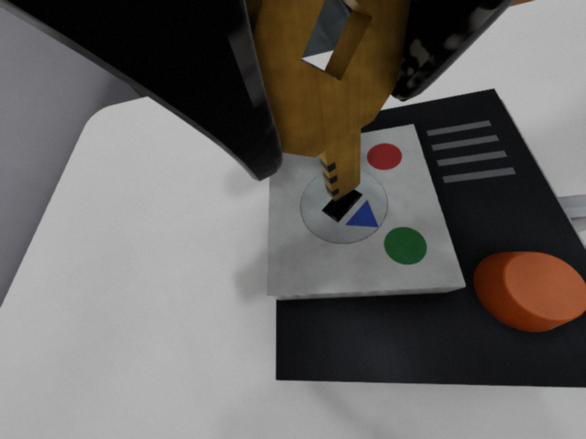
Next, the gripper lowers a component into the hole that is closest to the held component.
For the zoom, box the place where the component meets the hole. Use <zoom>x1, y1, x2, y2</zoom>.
<zoom>270, 80, 460, 270</zoom>
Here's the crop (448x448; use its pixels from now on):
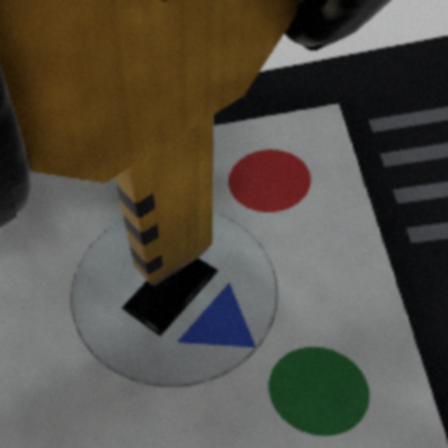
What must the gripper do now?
Tilt the component's back end 4.3° to the near side, pivoting on its lower end. Turn it 15.4° counterclockwise, as seen from its back end. Move the component 0.8 mm left. Then guide it straight in.
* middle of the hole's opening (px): [169, 289]
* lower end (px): [174, 266]
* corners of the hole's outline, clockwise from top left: [179, 250], [212, 271], [159, 330], [127, 307]
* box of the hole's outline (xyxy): [127, 250, 212, 330]
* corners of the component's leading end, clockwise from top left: [140, 276], [195, 241], [208, 255], [153, 291]
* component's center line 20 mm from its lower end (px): [163, 157]
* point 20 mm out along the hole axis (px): [164, 209]
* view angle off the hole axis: 27.5°
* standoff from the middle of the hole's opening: 7.4 mm
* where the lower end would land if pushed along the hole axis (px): [175, 291]
